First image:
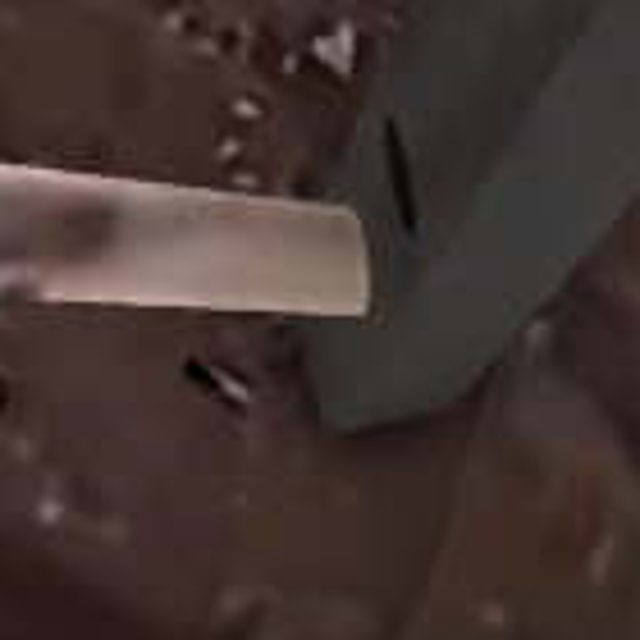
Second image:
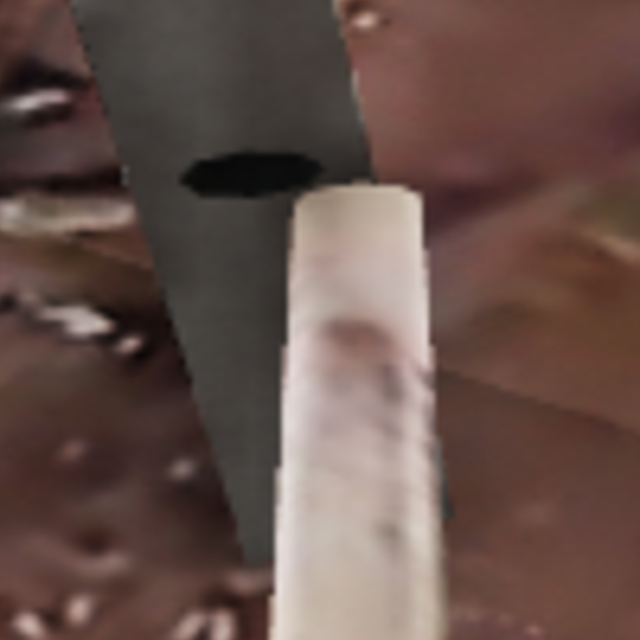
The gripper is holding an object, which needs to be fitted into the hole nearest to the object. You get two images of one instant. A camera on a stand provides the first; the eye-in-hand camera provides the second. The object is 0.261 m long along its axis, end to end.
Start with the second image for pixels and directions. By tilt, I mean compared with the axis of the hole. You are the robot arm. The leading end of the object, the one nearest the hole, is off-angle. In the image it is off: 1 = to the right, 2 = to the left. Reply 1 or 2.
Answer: 1
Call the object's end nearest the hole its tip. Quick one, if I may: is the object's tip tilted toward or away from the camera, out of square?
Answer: Away
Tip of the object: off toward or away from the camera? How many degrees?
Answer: Away, 17°
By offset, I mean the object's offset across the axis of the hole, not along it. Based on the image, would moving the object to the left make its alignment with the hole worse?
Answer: No
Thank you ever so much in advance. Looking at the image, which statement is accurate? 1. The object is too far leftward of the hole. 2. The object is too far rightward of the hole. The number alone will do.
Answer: 2
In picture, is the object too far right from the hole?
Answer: Yes
